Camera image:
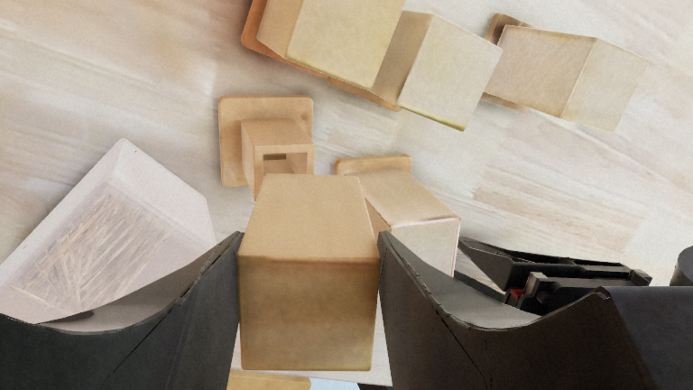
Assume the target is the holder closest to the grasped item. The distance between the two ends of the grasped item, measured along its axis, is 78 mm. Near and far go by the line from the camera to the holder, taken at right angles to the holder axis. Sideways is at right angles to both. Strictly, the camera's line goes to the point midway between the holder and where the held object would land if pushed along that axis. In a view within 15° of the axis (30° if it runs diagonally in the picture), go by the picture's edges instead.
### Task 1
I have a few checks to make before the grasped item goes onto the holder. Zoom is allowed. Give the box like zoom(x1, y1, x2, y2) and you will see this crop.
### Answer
zoom(230, 80, 500, 350)
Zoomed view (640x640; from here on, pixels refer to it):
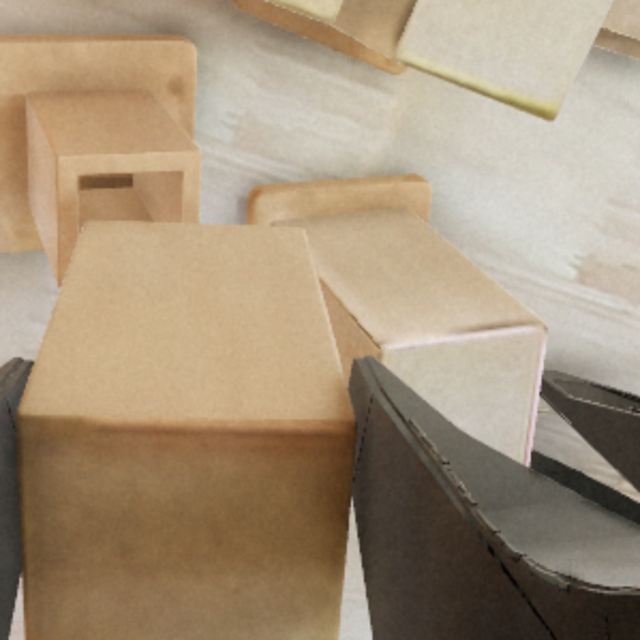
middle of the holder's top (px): (130, 221)
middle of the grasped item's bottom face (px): (193, 325)
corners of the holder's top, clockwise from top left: (54, 155), (204, 149), (199, 281), (57, 292)
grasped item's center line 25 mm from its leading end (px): (191, 381)
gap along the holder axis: 0.0307 m
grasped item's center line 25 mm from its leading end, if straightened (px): (228, 388)
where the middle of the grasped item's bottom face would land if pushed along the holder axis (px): (157, 263)
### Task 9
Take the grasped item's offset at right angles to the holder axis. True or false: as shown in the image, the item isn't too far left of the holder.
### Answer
True
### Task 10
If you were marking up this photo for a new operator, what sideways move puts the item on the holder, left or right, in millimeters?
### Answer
Left, 0.7 mm
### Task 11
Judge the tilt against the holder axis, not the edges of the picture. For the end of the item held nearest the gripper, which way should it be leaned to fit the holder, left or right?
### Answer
right
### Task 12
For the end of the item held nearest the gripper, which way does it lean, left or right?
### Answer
left
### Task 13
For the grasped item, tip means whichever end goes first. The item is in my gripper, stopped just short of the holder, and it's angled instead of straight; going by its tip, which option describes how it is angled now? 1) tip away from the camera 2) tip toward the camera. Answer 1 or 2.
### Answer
1
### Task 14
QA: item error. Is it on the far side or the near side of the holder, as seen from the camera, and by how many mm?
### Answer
Far side, 12.1 mm
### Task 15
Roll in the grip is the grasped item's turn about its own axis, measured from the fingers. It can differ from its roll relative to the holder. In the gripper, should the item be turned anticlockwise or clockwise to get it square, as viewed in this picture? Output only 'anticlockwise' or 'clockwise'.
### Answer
anticlockwise
